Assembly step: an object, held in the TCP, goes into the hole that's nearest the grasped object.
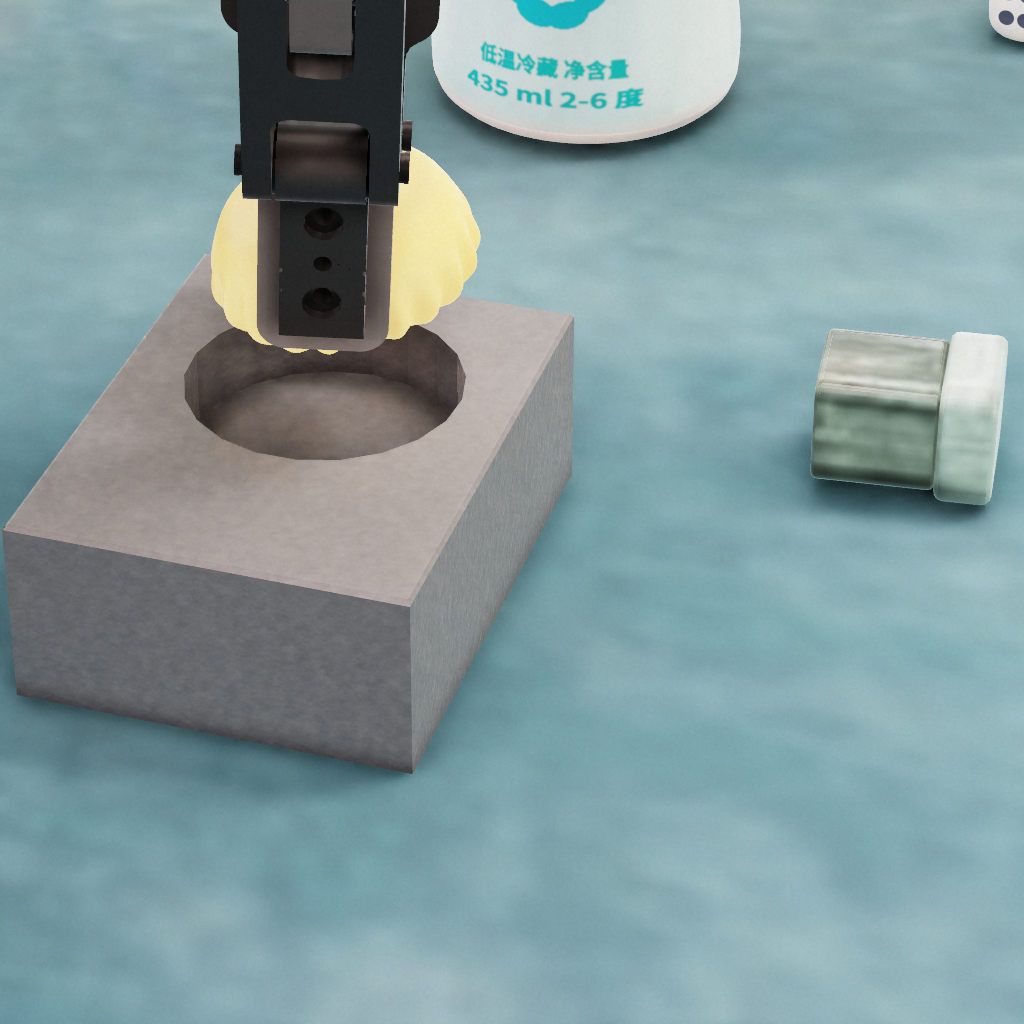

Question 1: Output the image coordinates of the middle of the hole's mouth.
[324, 381]
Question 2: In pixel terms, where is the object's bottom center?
[350, 280]
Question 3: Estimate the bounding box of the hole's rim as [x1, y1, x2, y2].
[184, 307, 466, 459]
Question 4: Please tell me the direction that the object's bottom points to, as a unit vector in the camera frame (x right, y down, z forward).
[0.17, 0.76, 0.62]
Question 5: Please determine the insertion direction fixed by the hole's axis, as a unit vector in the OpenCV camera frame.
[0.00, 0.82, 0.57]
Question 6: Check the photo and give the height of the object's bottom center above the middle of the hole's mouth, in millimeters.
15 mm
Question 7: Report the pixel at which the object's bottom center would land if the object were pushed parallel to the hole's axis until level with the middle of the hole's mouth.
[352, 356]
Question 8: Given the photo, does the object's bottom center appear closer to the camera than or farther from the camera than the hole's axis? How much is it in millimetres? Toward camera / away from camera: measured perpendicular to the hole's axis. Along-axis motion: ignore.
Farther, 8 mm
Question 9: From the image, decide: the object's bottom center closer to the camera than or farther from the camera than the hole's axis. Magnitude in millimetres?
Farther, 8 mm
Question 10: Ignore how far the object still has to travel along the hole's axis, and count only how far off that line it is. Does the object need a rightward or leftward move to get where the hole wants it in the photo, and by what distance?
Leftward, 5 mm
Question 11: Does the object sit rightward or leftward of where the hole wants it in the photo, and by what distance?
Rightward, 5 mm
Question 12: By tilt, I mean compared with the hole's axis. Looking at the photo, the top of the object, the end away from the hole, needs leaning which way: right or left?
right
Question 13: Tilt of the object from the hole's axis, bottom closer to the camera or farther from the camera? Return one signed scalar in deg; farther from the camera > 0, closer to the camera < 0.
4
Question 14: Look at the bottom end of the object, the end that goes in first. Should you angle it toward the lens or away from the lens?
toward
